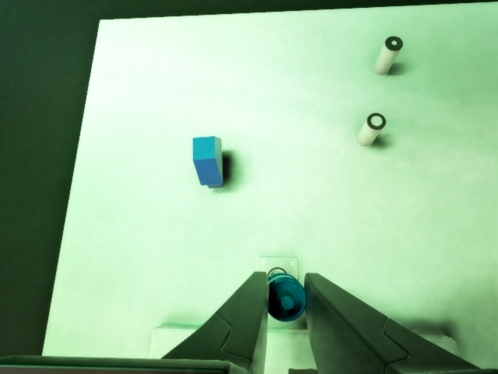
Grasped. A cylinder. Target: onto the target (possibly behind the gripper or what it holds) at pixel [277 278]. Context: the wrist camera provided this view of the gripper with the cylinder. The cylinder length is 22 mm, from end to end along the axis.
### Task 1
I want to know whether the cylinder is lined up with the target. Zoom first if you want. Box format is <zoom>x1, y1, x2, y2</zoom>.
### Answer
<zoom>240, 220, 340, 320</zoom>
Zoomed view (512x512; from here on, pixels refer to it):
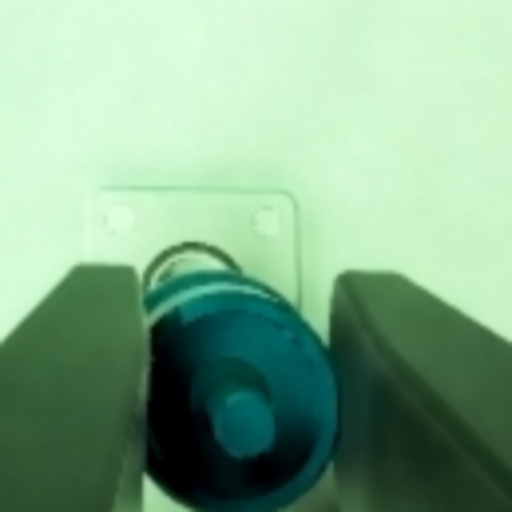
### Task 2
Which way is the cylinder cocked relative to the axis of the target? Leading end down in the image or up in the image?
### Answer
up
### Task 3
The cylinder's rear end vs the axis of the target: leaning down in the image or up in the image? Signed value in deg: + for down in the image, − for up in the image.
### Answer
4
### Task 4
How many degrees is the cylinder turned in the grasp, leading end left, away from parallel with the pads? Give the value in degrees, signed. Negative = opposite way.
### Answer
-1
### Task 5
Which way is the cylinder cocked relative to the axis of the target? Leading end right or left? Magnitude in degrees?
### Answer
left, 4 degrees
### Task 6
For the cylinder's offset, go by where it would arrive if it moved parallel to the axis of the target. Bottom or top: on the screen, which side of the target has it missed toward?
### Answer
bottom
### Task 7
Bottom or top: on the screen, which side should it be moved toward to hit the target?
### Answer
top
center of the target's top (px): (193, 299)
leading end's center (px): (212, 374)
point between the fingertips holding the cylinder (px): (209, 346)
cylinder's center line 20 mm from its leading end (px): (242, 417)
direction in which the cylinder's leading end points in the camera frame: [0.01, 0.20, 0.98]
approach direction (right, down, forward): [0.08, 0.26, 0.96]
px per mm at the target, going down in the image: 13.9
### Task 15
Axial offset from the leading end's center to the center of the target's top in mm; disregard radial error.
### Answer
Can't tell exactly when looking along the axis: probably 3 to 17 mm. A side view would help.
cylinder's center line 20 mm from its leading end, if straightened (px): (219, 394)
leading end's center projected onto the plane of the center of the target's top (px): (211, 369)
